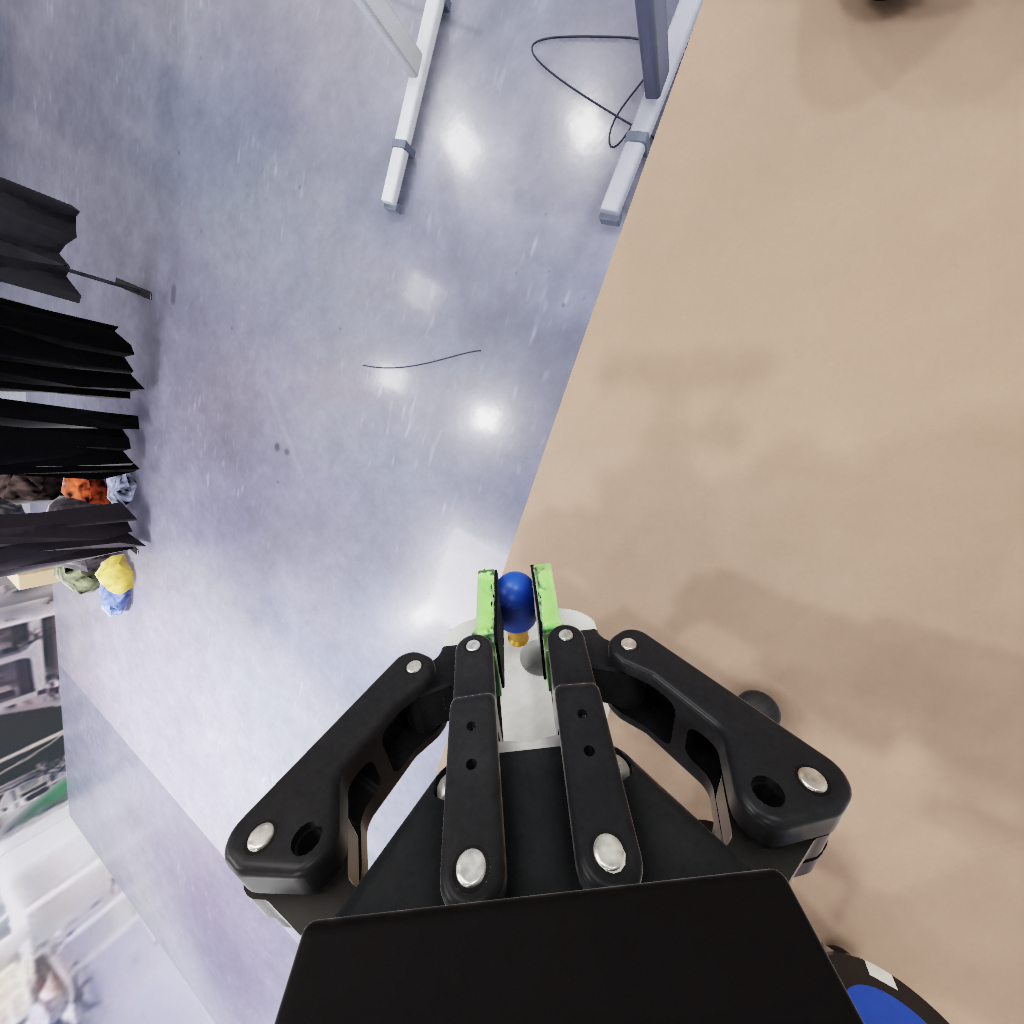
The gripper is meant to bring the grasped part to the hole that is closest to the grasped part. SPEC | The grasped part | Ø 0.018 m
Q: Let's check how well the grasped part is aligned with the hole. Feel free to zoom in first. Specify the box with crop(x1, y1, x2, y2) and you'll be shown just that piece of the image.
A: crop(460, 530, 630, 700)
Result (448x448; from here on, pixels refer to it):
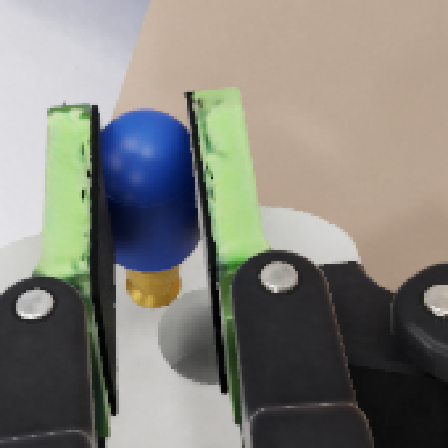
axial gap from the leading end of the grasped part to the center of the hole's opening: 12.9 mm
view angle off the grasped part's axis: 34 degrees
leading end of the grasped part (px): (154, 289)
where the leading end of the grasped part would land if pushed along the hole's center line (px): (156, 328)
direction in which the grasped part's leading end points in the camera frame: [0.05, 0.79, 0.61]
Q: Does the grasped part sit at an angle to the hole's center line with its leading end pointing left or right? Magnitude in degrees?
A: 0 degrees
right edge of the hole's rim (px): (262, 333)
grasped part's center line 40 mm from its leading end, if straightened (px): (145, 143)
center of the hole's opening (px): (210, 334)
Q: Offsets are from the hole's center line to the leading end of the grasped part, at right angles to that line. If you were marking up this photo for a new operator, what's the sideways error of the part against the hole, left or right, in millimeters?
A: Left, 10.2 mm
